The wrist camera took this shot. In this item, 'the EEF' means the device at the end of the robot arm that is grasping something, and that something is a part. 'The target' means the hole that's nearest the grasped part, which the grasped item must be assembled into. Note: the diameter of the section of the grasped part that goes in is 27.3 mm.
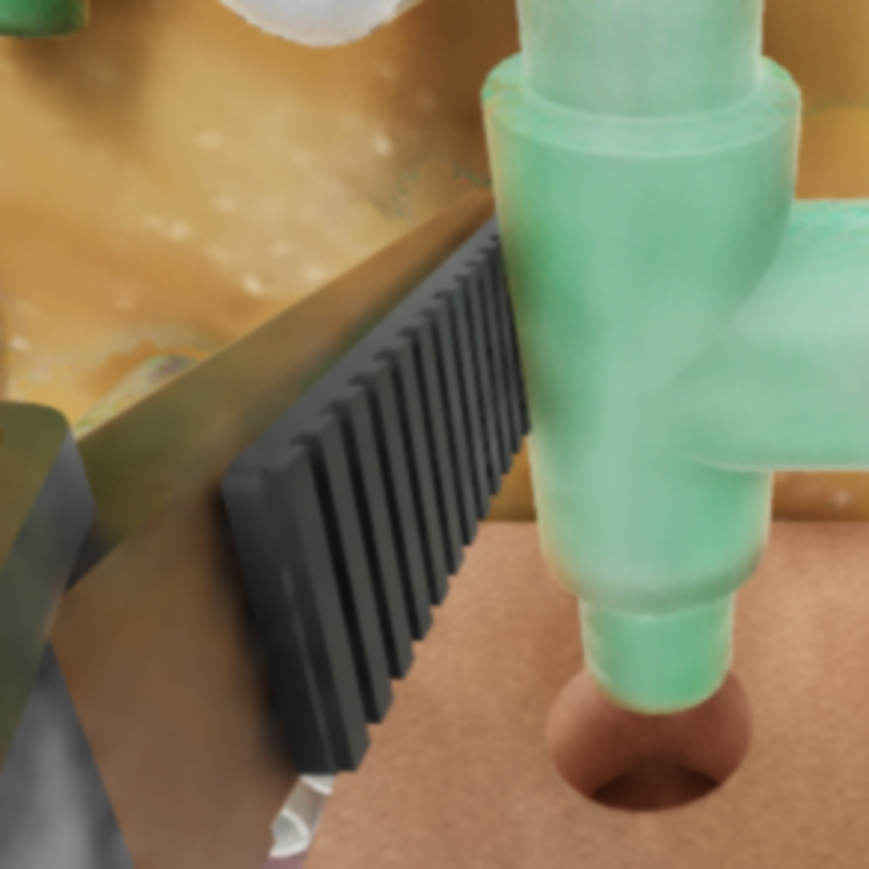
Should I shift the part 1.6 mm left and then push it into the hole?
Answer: No. Tilt the part's tail end 6 degrees away from the camera, pivoting on its leading end. Then make that move, and slide it straight in.
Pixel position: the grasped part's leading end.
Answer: (658, 654)
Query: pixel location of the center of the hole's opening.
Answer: (650, 721)
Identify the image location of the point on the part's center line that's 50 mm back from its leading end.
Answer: (646, 358)
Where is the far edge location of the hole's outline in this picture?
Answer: (646, 645)
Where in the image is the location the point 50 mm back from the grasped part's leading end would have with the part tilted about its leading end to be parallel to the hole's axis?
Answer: (641, 334)
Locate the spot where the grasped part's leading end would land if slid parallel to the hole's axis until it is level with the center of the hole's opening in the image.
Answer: (662, 722)
